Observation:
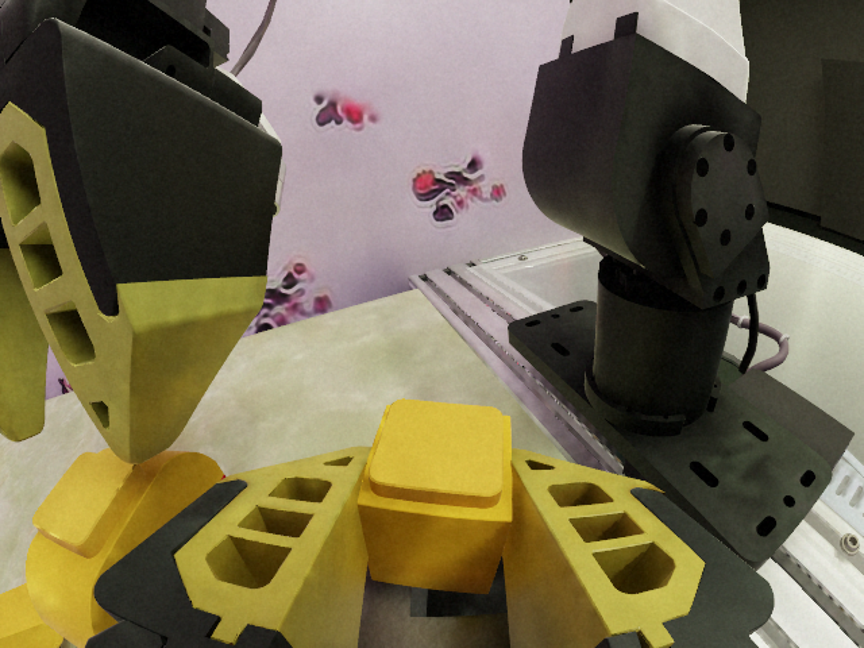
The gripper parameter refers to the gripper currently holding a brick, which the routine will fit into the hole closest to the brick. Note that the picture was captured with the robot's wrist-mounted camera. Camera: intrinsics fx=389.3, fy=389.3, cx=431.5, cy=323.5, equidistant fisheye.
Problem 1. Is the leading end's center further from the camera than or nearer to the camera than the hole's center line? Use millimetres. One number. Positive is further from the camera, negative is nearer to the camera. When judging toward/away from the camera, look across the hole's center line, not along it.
8.7

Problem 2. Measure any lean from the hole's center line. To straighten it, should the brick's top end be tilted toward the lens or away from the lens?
Away from the lens, 3 degrees.

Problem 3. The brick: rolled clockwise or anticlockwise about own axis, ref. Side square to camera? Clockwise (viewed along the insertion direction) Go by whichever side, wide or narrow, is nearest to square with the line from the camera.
Clockwise

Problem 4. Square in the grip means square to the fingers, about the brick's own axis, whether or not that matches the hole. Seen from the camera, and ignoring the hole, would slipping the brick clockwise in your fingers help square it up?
No

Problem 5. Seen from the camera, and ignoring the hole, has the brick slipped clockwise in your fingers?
Yes

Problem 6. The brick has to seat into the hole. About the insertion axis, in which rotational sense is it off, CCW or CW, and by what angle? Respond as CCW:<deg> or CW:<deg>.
CW:6

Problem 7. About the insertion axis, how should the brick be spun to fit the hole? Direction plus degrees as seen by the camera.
CCW 6°

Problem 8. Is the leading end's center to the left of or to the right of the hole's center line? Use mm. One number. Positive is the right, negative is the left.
-7.5

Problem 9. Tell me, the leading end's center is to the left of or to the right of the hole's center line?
Left
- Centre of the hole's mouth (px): (469, 564)
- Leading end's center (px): (437, 541)
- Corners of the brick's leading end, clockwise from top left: (394, 493), (493, 504), (488, 594), (371, 580)
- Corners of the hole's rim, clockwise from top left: (416, 523), (520, 514), (533, 609), (409, 617)
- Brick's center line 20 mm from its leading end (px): (438, 503)
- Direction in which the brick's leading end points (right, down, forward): [-0.01, 0.88, 0.48]
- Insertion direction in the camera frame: [0.15, 0.88, 0.45]
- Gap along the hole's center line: 3.1 mm
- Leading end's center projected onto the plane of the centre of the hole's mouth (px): (438, 546)
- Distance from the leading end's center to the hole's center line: 11.4 mm
